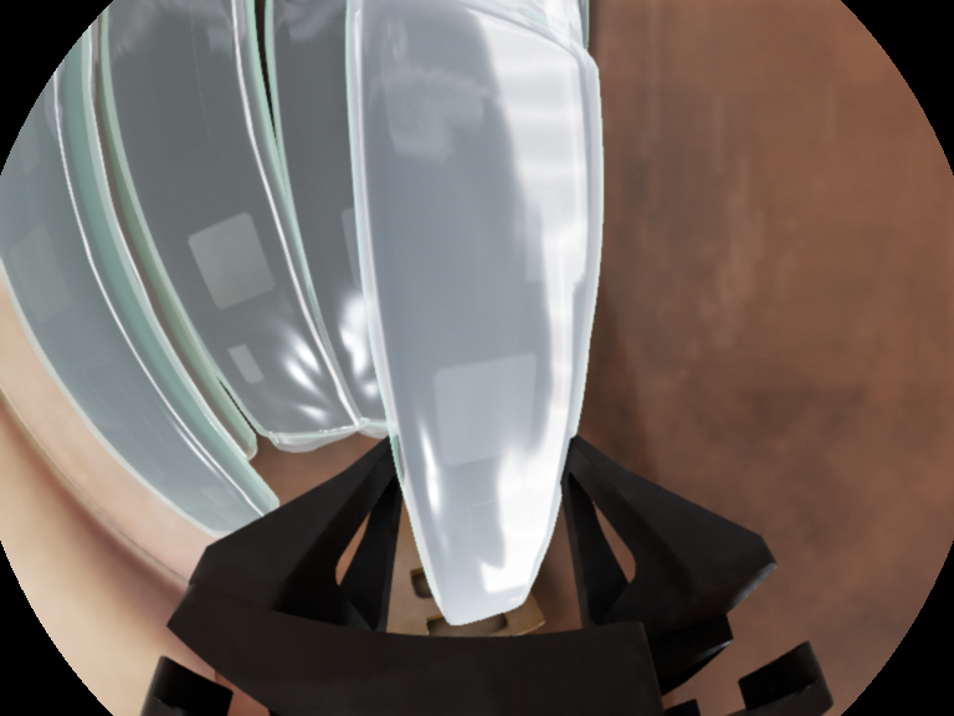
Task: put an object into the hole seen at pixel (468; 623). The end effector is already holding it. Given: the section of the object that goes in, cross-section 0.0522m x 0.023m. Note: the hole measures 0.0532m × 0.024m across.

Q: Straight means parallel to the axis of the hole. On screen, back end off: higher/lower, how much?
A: Higher, 7.5°

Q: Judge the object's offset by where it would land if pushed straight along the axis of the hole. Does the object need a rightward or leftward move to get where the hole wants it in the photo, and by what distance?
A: Leftward, 9 mm

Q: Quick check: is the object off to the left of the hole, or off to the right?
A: It's off to the right.

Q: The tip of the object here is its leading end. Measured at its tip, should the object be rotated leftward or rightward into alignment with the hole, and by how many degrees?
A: Leftward, 4.3°

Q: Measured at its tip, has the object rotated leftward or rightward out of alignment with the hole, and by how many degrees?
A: Rightward, 4.3°

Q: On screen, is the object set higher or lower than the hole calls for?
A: higher
